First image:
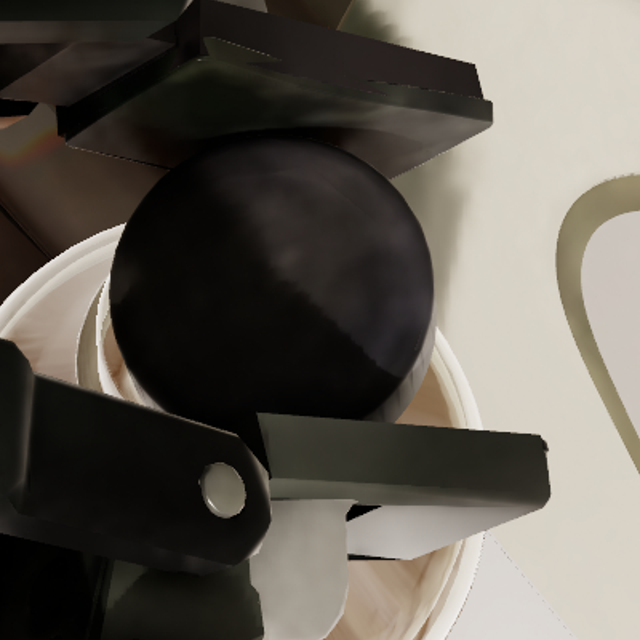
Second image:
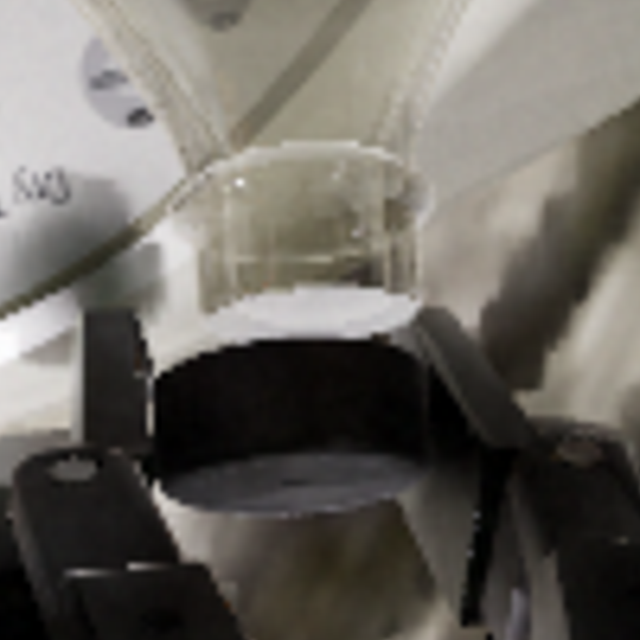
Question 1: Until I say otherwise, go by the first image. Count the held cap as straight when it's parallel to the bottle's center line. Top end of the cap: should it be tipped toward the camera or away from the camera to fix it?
away
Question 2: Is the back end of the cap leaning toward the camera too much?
Yes
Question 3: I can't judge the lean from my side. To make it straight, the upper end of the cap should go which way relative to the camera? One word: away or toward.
away
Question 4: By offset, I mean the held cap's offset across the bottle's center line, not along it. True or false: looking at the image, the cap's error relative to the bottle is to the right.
True
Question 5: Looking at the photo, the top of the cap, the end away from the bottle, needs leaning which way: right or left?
right
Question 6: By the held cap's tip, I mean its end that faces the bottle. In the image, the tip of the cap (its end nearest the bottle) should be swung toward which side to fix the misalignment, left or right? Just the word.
left
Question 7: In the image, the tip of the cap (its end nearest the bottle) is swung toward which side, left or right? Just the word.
right
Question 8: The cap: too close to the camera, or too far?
Too close
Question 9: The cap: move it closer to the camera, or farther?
Farther
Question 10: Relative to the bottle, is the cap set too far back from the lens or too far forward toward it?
Too far forward toward the lens, 1.0 mm.
